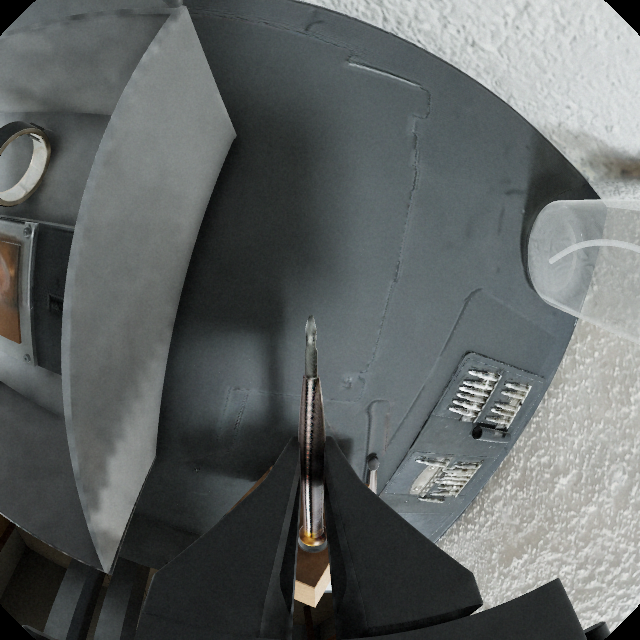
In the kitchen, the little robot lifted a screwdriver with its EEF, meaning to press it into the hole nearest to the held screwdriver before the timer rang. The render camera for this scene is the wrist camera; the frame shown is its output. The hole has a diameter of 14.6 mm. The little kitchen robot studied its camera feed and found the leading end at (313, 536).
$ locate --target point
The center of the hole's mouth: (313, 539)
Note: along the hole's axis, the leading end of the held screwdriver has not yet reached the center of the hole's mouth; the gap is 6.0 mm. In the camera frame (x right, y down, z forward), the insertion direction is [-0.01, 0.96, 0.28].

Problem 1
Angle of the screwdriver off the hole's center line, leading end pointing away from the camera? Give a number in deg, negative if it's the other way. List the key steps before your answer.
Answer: If it were straight, the screwdriver would be seen about 32° from end-on
It's seen about 32° from end-on
Its rear end leans 32 - 32 = 0°
Final answer: 0
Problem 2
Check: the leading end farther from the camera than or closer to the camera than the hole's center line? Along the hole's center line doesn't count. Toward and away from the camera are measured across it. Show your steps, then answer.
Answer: Leading end at (313, 536), hole at (313, 539)
Gap along the axis ≈ 6.0 mm
Pushed straight in, it lands at (313, 542)
Its miss has a component of 2.4 px closer to the camera
Scale that way ≈ 1.6 px/mm
Offset = 2.4 / 1.6 = 1.5 mm
Final answer: closer
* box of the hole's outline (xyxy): [298, 528, 328, 551]
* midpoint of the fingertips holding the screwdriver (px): (312, 447)
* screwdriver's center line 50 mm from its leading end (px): (312, 466)
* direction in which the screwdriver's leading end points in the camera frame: [-0.01, 0.96, 0.27]
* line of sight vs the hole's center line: 31 degrees
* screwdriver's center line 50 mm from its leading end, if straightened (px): (312, 467)
